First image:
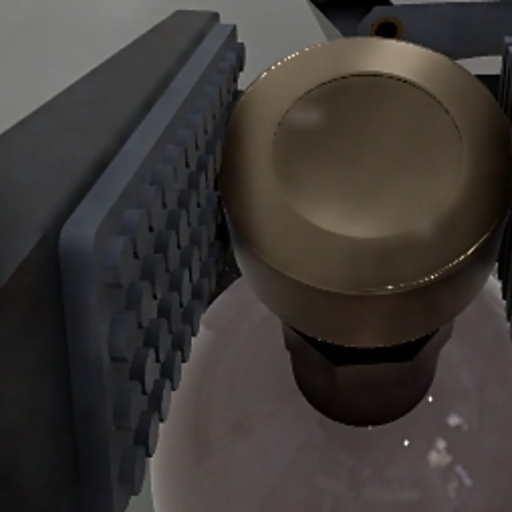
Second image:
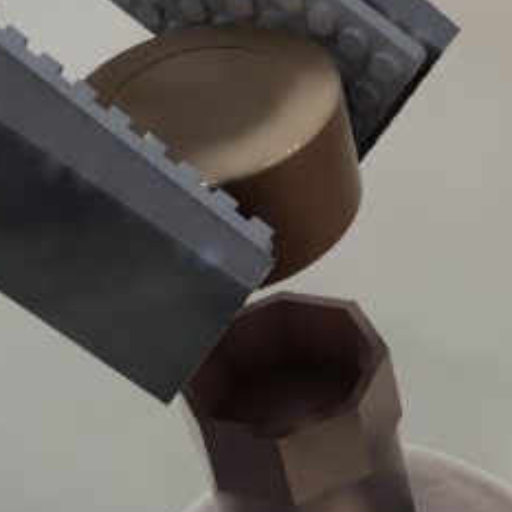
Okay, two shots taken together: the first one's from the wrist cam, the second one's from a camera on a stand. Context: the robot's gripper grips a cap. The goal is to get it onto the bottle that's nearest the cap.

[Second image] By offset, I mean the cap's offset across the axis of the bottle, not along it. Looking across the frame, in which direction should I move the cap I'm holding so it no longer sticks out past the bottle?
To the right.
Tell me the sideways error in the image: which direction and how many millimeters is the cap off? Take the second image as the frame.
Left, 1.6 mm
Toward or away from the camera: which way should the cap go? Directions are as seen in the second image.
Toward the camera
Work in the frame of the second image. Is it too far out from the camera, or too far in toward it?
Too far out from the camera, 1.7 mm.
